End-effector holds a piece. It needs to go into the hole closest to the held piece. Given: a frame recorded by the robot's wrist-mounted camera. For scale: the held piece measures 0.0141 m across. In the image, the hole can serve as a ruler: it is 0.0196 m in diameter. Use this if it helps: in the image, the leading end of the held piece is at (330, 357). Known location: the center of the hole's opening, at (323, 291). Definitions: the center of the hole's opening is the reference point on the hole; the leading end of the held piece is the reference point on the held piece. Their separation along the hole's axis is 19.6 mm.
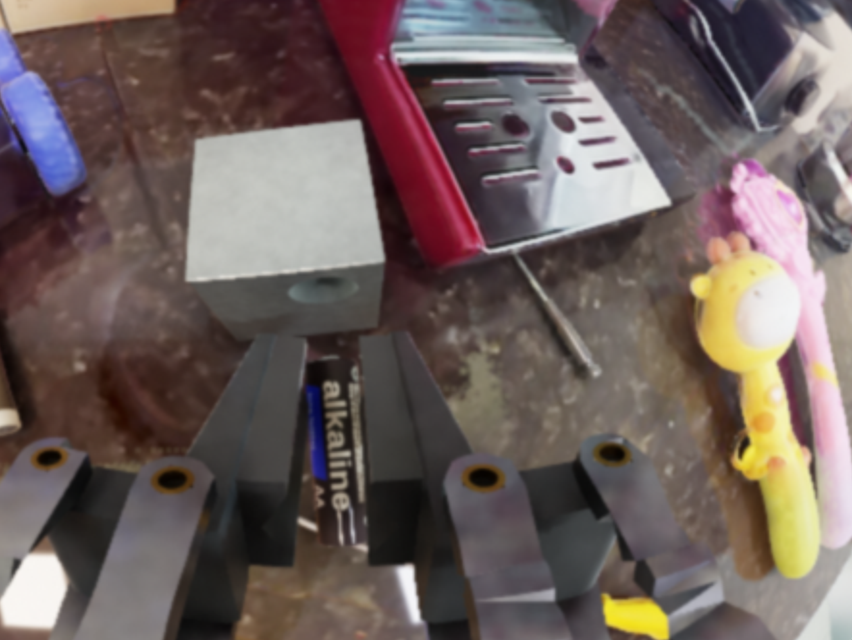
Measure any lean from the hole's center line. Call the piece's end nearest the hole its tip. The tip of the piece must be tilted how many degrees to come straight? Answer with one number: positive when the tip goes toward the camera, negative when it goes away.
-4°
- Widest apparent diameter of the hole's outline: 69 px
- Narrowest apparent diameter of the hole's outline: 25 px
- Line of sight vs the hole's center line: 68°
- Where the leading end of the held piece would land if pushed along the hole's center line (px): (323, 290)
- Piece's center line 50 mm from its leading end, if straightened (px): (349, 543)
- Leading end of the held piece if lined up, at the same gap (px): (329, 358)
